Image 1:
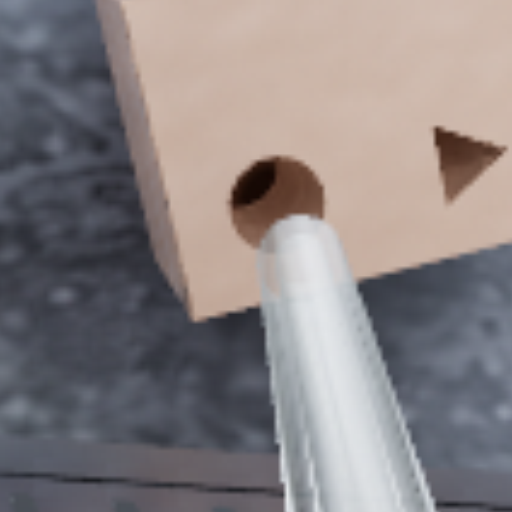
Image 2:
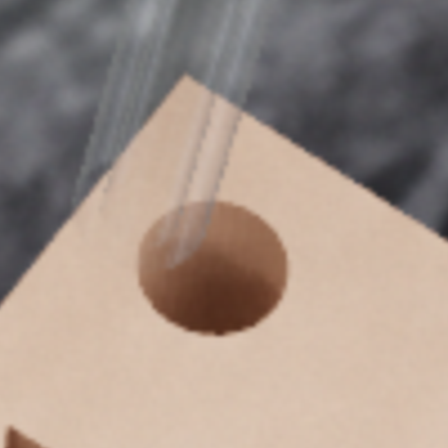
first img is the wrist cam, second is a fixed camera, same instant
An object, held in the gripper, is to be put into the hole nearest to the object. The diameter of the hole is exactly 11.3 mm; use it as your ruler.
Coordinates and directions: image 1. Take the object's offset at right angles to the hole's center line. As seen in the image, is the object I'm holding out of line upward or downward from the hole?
downward

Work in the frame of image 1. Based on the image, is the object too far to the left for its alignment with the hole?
No

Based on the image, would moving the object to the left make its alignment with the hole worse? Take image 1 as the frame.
No

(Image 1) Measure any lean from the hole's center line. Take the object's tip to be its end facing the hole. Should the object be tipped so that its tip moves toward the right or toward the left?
Its tip should move toward the left.

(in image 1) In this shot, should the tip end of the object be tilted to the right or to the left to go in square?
It should be tilted to the left.

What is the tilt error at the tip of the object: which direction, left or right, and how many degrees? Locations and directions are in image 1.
Right, 8°
